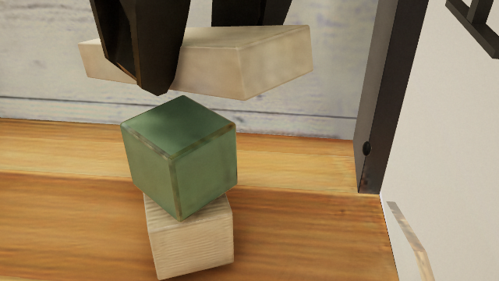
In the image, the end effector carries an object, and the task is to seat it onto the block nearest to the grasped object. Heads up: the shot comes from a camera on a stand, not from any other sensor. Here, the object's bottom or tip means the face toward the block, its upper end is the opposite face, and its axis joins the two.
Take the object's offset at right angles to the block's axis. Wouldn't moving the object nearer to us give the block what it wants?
Yes

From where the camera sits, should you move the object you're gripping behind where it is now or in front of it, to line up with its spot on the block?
In front

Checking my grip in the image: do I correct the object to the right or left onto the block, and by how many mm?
Left, 3.9 mm

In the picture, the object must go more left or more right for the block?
More left

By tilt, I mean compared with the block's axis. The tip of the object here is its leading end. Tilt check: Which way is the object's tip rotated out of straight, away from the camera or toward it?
The tip is rotated 15° toward the camera.

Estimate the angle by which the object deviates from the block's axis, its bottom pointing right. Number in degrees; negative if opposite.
5

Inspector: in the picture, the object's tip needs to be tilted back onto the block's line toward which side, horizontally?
Left
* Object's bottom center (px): (183, 75)
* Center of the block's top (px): (177, 122)
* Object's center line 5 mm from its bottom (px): (181, 60)
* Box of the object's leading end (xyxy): [86, 59, 314, 101]
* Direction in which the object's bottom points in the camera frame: [0.14, 0.92, 0.38]
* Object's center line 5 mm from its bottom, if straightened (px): (182, 61)
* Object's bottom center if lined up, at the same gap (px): (173, 90)
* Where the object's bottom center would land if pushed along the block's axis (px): (187, 106)
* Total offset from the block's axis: 11.0 mm
